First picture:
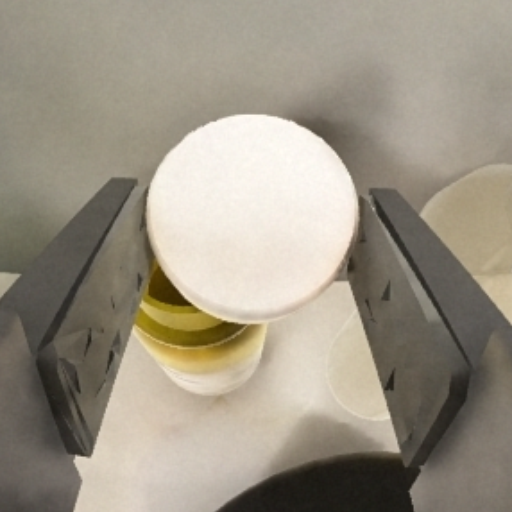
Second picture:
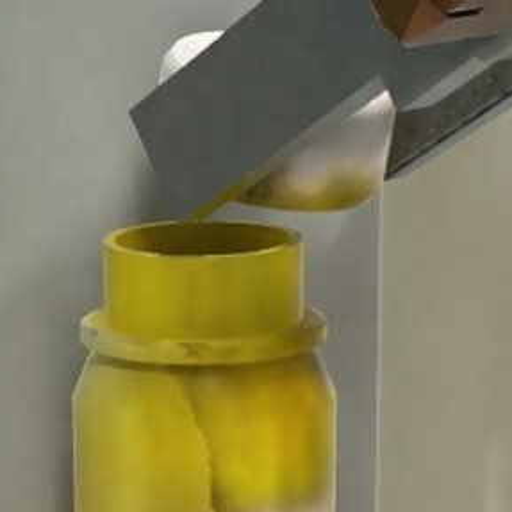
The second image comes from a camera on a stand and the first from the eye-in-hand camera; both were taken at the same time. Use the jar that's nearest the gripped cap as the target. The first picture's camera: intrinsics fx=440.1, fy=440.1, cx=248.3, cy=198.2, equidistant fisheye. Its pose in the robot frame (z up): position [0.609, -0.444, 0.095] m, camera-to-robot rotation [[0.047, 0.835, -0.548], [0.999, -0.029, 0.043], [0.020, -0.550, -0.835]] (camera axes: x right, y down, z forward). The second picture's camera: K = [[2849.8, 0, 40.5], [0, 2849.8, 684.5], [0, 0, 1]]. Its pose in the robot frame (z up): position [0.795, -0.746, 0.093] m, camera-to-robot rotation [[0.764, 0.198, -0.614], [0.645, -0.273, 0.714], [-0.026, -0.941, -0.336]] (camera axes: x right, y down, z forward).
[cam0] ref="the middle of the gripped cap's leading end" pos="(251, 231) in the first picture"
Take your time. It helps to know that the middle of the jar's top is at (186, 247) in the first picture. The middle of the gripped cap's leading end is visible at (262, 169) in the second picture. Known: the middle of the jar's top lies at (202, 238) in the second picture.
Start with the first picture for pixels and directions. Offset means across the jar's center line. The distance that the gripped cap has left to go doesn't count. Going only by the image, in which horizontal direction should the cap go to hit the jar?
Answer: Leftward
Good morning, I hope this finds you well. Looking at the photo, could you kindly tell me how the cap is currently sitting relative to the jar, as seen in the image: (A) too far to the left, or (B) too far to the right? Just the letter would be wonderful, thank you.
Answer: B
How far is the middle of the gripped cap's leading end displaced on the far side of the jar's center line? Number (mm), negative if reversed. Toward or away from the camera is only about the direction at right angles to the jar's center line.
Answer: -1.8
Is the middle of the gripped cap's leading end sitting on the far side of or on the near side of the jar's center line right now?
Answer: Near side
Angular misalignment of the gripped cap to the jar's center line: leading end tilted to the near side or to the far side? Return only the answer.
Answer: Far side
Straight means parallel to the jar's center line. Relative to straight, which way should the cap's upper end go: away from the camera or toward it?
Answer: Its upper end should go away from the camera.
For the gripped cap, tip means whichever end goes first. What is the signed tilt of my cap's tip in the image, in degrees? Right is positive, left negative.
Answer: 2°
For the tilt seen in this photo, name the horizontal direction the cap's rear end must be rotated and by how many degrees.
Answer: Right, 2°
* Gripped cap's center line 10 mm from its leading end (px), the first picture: (252, 213)
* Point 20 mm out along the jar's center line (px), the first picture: (172, 185)
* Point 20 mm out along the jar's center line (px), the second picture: (201, 82)
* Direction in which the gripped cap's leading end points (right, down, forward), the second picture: [-0.15, 0.86, 0.49]
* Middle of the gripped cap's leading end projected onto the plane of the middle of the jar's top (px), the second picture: (262, 224)
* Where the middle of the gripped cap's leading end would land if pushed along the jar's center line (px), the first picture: (250, 250)
